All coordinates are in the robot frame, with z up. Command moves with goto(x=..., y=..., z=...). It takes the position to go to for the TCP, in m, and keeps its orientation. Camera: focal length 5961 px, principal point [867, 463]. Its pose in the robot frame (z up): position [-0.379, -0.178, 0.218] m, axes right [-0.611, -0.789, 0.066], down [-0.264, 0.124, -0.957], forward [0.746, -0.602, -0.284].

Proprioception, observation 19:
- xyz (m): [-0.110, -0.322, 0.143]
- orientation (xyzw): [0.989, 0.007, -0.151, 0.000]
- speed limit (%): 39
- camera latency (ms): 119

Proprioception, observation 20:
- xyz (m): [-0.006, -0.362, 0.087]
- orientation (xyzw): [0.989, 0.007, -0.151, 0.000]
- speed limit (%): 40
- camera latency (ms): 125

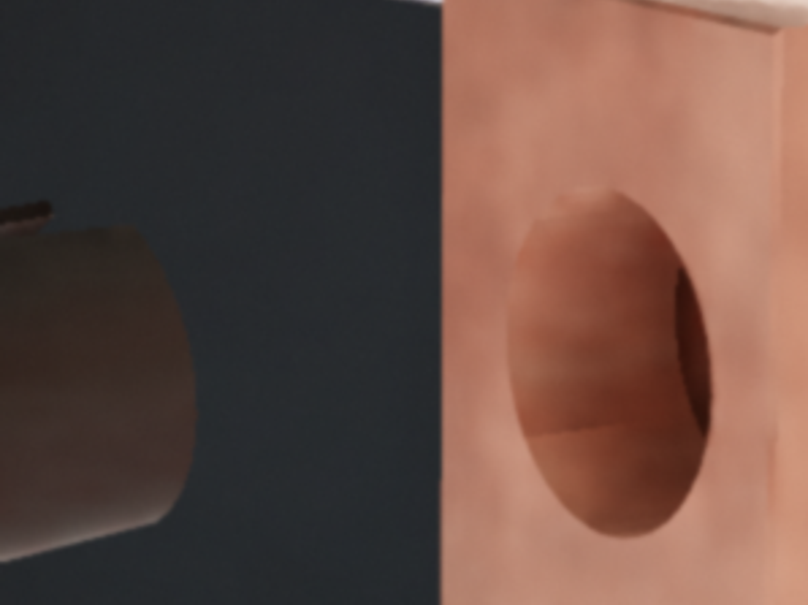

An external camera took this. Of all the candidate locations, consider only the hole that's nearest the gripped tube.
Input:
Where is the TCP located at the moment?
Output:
[-0.006, -0.362, 0.087]
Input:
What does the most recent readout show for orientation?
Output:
[0.989, 0.007, -0.151, 0.000]
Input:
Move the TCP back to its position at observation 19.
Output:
goto(x=-0.110, y=-0.322, z=0.143)
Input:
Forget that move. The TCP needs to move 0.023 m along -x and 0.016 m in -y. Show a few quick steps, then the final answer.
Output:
Now at [-0.006, -0.362, 0.087]
Move by [-0.023, -0.016, 0.000]
x: -0.006 - 0.023 = -0.029
y: -0.362 - 0.016 = -0.378
z: 0.087 + 0.000 = 0.087
Answer: goto(x=-0.029, y=-0.378, z=0.087)
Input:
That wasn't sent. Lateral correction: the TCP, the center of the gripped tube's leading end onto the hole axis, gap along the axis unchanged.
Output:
goto(x=-0.014, y=-0.362, z=0.084)
